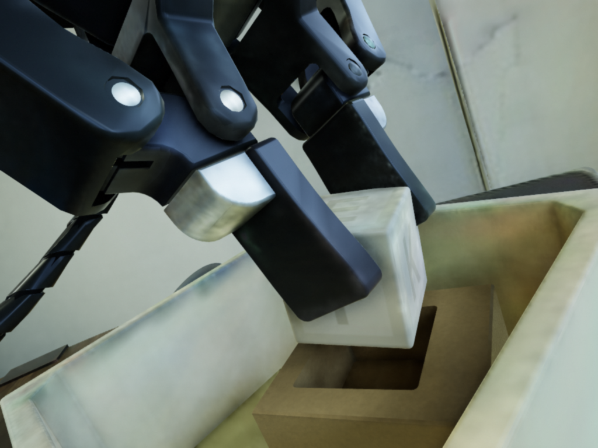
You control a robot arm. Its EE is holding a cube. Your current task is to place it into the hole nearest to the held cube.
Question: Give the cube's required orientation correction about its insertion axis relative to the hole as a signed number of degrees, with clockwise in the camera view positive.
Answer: 2°

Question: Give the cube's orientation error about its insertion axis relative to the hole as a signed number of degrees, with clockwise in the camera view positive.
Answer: -2°

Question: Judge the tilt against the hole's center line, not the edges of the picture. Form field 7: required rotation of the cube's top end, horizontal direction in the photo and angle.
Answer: Left, 6°

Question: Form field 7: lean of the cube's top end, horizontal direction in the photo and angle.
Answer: Right, 6°

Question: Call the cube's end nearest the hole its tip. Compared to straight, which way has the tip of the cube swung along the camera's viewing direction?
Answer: Away from the camera

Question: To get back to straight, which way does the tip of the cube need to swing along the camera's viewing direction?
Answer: Toward the camera

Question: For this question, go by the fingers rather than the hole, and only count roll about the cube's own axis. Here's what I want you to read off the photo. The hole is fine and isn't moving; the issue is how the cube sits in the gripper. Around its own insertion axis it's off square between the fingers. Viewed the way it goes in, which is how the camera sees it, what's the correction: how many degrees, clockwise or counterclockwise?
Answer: 13 degrees clockwise

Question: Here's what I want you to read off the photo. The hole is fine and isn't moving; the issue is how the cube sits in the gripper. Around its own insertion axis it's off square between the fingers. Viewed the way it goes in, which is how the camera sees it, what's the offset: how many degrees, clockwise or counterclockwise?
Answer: 13 degrees counterclockwise

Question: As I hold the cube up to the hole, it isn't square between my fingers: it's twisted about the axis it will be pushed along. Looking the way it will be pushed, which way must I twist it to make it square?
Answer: Clockwise

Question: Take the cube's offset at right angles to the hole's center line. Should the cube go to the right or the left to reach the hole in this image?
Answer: The left

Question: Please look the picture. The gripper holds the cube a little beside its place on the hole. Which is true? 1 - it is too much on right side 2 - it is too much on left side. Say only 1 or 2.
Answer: 1

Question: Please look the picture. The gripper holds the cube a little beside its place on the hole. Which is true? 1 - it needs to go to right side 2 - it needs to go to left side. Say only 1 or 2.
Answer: 2

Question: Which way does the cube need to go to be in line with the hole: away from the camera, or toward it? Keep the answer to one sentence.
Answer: It needs to go toward the camera.
